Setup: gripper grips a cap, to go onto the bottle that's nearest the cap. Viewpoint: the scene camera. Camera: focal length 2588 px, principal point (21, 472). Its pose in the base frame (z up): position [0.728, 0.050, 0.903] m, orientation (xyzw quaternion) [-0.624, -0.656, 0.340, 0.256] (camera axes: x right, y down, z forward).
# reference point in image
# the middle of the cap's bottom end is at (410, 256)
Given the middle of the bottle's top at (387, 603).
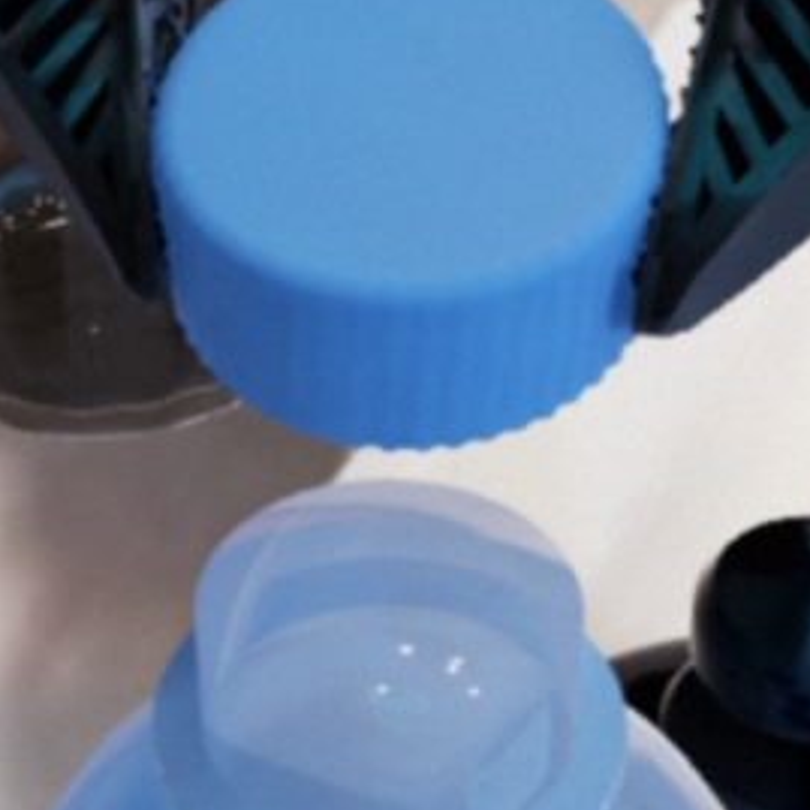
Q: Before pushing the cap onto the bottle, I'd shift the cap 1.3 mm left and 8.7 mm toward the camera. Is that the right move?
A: No. Swing the cap's rear end 15 deg away from the camera, pivoting on its lower end. Then make that move, and guide it straight on.
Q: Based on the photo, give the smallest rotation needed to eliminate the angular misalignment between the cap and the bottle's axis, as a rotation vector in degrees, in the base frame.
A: [-2, -14, 0]
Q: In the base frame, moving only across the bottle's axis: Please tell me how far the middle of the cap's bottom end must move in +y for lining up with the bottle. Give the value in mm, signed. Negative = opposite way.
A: -1.5
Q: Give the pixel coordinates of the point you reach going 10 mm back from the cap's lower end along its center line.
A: (406, 147)
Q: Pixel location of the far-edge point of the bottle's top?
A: (389, 477)
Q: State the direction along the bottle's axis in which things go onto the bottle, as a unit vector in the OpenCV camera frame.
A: [0.09, 0.76, 0.64]
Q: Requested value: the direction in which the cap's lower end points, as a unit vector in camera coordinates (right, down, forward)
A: [0.14, 0.58, 0.80]
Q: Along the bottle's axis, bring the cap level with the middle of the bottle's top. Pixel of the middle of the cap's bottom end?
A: (407, 516)
